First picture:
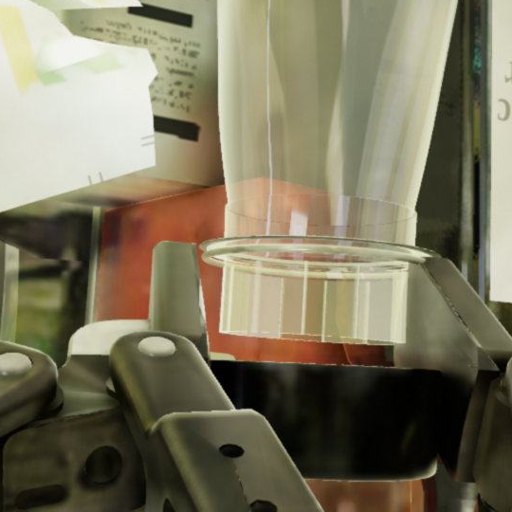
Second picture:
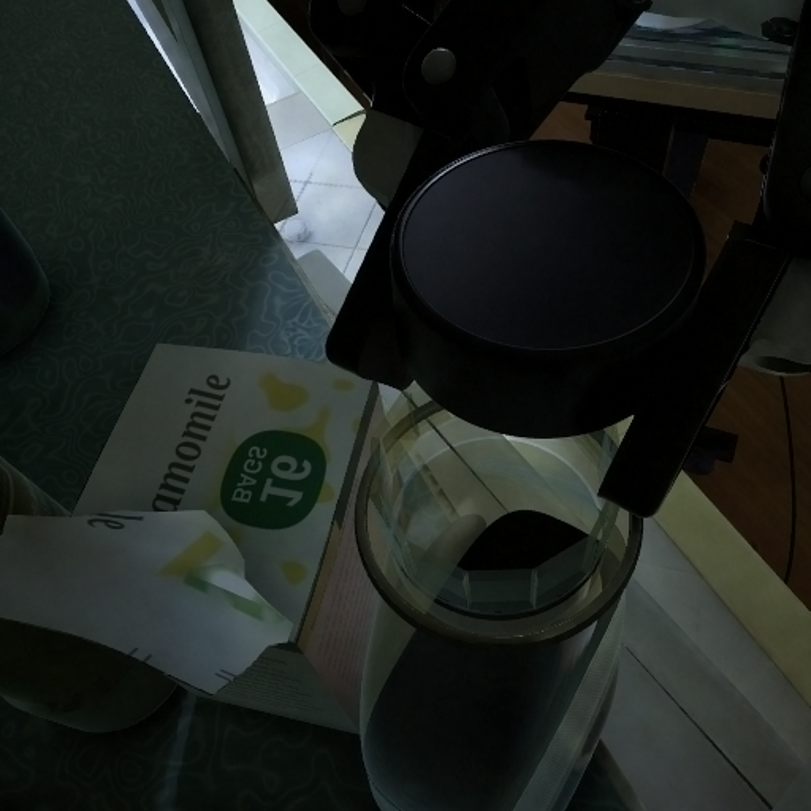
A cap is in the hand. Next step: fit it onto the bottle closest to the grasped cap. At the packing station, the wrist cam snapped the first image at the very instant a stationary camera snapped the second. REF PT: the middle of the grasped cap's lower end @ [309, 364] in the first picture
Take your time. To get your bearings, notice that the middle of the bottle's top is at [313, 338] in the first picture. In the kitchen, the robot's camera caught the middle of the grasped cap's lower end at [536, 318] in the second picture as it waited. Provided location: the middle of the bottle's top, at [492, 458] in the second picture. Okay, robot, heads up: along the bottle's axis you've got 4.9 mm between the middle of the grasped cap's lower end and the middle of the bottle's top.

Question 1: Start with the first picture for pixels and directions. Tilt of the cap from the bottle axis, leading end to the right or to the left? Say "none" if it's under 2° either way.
none
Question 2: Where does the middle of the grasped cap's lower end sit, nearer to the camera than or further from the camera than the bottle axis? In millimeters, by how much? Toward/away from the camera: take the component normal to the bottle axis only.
21.3 mm nearer
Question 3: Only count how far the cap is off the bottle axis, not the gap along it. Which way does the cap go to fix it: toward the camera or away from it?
Away from the camera, 21.3 mm.
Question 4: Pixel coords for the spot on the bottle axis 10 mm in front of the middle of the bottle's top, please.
[310, 393]
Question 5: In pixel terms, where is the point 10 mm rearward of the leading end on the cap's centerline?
[307, 427]
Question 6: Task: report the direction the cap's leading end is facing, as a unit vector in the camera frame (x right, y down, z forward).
[0.05, -0.99, 0.13]
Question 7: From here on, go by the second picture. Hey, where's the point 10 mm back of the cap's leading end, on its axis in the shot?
[540, 269]
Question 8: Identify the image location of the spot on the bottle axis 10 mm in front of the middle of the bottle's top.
[490, 419]
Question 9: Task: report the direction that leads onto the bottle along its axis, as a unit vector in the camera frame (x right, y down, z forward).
[0.12, 0.55, 0.83]
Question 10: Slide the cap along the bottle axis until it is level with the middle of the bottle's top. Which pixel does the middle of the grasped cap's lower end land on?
[535, 339]
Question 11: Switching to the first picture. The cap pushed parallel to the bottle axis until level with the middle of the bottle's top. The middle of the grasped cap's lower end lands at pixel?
[310, 333]
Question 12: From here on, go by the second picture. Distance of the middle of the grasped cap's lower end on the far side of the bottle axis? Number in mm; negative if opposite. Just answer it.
20.5
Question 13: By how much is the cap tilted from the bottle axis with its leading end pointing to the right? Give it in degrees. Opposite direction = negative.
-1.3
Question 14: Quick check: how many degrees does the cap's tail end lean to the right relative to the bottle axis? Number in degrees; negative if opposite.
1.3
